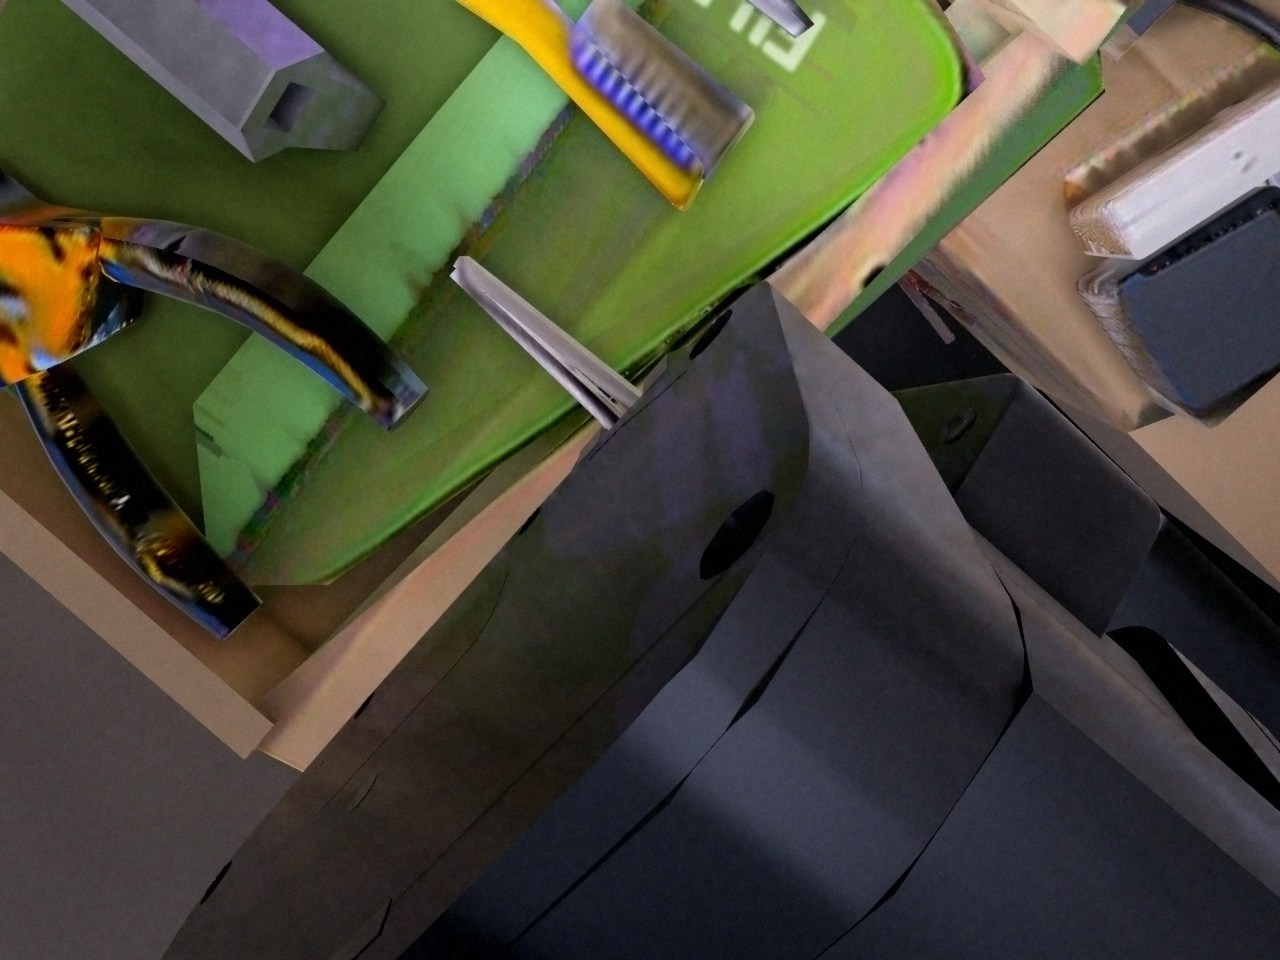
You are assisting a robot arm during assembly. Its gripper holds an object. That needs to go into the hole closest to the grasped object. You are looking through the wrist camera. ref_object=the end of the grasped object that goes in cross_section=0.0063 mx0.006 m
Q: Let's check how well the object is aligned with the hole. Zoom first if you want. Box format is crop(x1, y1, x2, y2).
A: crop(180, 20, 690, 530)
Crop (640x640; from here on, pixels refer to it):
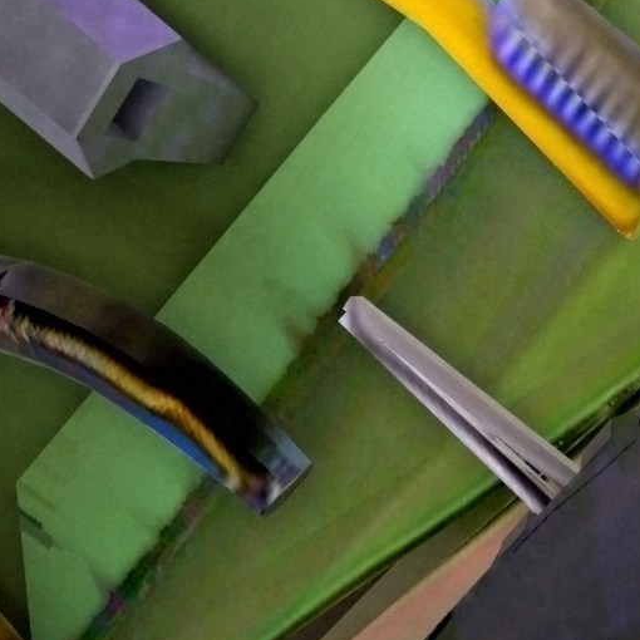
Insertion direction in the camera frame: [-0.76, -0.64, -0.03]
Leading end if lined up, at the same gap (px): (342, 284)

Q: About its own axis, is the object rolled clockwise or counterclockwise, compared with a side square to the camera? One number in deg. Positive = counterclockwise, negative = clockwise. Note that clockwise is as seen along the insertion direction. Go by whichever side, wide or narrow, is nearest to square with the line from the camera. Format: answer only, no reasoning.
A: 10.7
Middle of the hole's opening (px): (137, 110)
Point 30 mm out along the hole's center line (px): (316, 262)

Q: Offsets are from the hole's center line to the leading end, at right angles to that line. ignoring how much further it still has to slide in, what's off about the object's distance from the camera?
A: it's too far

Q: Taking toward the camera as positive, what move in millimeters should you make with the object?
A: 9.6 mm

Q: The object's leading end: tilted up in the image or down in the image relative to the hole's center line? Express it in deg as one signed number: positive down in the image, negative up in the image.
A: -0.3

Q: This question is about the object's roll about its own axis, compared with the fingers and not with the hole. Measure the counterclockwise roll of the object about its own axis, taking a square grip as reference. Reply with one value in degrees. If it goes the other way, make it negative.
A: -4.9
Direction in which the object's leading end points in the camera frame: [-0.76, -0.65, -0.05]
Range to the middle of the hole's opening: 17.9 cm
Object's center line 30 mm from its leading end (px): (515, 449)
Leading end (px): (348, 306)
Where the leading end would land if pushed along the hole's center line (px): (155, 143)

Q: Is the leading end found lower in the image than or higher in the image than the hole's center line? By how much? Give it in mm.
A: Lower, 1.7 mm

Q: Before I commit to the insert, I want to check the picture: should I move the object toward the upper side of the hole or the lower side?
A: Move it toward the upper side in the picture.
